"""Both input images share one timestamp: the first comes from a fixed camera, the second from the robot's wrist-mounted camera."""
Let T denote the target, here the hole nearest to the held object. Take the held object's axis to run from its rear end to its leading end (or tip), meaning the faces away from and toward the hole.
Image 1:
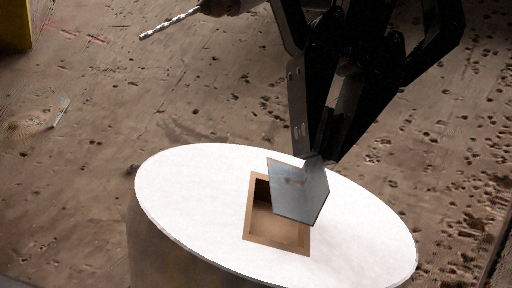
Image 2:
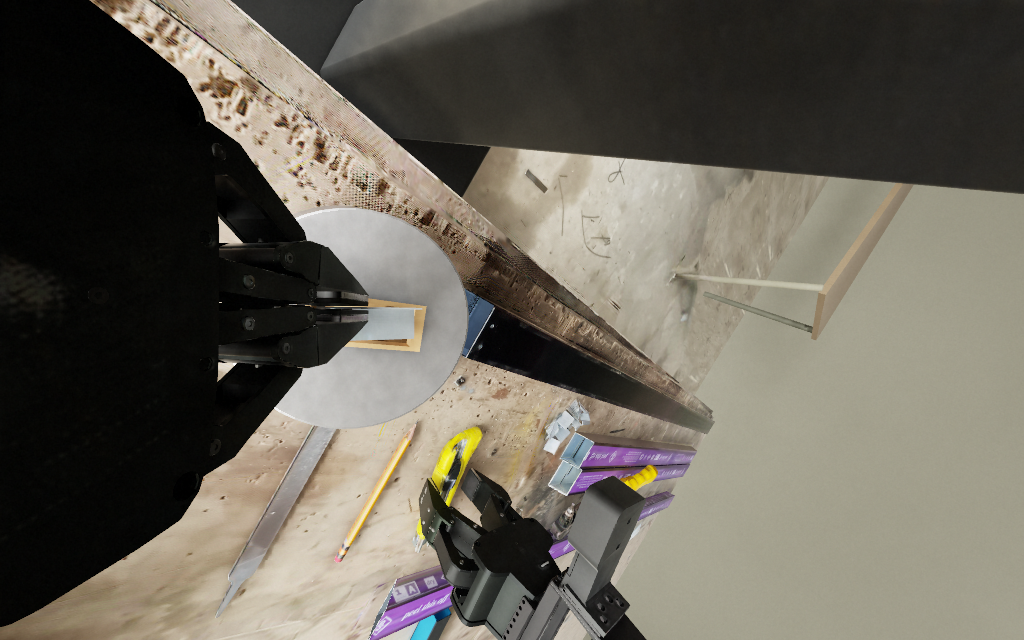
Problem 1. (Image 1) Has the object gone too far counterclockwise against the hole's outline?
Yes
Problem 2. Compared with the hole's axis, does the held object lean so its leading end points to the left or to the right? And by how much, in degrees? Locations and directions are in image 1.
left, 7°
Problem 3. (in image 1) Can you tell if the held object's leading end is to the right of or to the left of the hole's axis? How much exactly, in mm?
right, 1.5 mm
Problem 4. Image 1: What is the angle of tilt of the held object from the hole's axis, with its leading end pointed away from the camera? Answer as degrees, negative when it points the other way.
1
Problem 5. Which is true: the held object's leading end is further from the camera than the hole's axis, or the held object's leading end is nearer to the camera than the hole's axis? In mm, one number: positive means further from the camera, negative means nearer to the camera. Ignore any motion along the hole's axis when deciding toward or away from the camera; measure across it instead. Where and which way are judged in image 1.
-0.8
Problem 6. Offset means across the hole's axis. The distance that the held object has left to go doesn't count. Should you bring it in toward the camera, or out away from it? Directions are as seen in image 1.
Out away from it
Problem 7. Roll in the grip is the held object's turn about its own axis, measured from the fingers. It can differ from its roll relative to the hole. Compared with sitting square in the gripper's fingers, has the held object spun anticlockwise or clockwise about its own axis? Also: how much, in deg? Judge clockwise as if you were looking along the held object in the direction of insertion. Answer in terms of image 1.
anticlockwise, 1°
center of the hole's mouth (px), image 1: [278, 211]
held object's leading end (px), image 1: [288, 191]
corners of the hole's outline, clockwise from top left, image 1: [255, 177], [305, 190], [303, 248], [249, 233]
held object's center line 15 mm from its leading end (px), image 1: [303, 161]
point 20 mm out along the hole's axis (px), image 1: [291, 169]
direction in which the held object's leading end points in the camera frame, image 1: [-0.38, 0.83, 0.41]
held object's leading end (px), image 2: [368, 323]
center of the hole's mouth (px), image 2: [364, 323]
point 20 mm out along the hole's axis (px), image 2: [367, 329]
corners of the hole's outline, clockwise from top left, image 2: [312, 295], [415, 309], [409, 346], [306, 338]
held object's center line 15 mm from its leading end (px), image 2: [372, 324]
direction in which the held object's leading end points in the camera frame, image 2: [-0.50, -0.03, 0.86]
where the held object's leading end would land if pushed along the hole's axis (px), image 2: [366, 320]
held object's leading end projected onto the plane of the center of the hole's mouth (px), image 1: [281, 213]
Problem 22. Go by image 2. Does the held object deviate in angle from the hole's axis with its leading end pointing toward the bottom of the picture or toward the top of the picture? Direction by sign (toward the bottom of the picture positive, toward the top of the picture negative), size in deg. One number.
7
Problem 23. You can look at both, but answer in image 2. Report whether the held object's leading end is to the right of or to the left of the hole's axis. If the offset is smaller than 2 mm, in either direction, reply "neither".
neither
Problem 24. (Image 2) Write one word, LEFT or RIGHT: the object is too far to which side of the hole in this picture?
RIGHT
